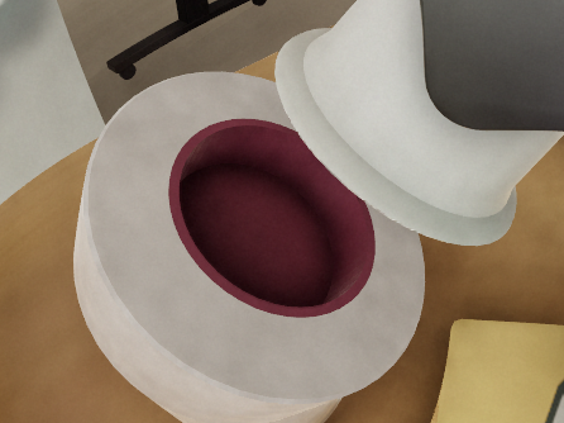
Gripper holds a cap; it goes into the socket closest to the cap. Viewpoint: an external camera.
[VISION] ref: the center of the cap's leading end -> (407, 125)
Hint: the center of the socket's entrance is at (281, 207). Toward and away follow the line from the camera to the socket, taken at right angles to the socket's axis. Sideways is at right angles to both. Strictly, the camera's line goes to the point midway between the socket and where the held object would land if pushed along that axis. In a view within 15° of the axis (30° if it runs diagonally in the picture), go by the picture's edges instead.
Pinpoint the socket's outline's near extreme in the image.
(218, 273)
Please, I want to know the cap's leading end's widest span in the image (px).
288 px
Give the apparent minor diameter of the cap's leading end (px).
140 px
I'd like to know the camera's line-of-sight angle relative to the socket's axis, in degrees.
43.5°
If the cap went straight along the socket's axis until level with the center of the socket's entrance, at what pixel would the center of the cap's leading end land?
(289, 238)
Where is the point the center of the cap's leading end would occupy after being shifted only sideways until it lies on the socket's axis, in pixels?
(392, 89)
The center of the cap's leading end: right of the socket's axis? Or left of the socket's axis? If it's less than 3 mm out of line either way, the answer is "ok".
Right
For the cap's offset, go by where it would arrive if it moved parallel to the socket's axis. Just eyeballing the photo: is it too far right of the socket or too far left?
It's too far right.
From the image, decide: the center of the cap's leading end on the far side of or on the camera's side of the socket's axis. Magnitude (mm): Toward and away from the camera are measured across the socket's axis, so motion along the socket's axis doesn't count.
Camera's side, 4.4 mm
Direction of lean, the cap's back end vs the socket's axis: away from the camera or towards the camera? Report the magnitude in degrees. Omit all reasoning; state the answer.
Away, 0.8°
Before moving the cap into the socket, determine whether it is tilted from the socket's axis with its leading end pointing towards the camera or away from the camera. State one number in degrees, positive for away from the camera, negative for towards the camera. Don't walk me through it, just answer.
-0.8
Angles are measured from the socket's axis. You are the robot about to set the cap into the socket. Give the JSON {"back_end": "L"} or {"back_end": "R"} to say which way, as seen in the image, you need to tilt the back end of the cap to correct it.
{"back_end": "R"}
